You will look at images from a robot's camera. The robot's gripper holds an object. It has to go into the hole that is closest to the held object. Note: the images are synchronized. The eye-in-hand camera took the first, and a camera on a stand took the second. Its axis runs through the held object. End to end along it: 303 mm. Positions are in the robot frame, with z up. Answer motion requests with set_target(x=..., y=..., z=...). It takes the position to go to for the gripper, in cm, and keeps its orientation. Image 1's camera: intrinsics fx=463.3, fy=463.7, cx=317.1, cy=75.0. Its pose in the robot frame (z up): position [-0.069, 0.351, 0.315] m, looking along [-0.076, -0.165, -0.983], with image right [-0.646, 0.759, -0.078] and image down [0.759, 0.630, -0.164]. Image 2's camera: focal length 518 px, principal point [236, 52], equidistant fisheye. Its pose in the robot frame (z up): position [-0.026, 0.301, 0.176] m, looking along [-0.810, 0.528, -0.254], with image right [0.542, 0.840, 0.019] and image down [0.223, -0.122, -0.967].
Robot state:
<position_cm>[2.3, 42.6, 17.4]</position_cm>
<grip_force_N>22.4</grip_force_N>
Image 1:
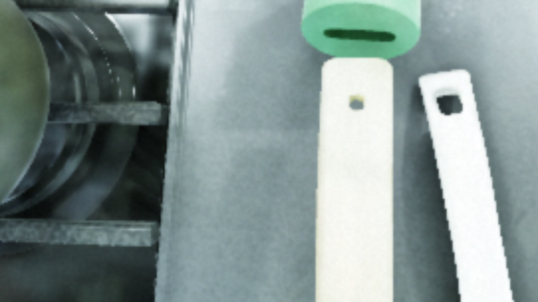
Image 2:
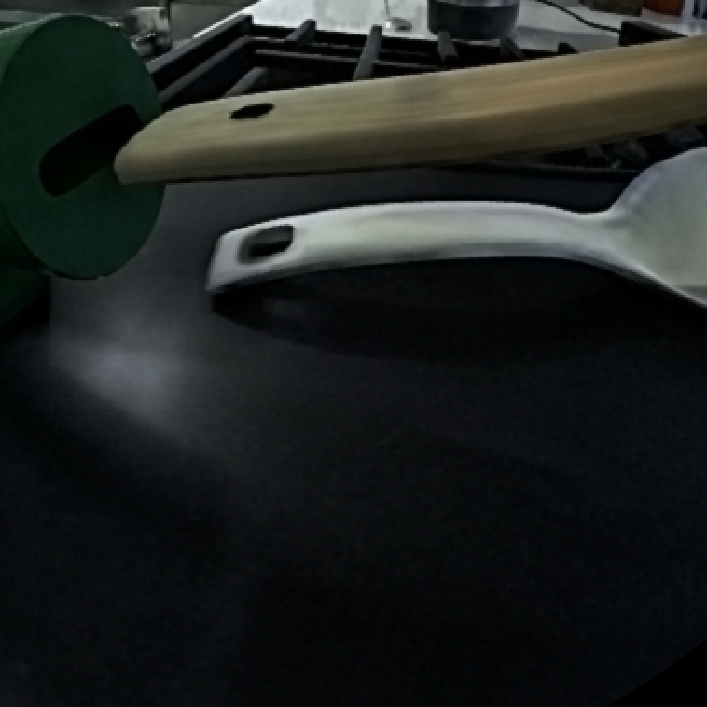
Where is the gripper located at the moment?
[2.3, 42.6, 17.4]
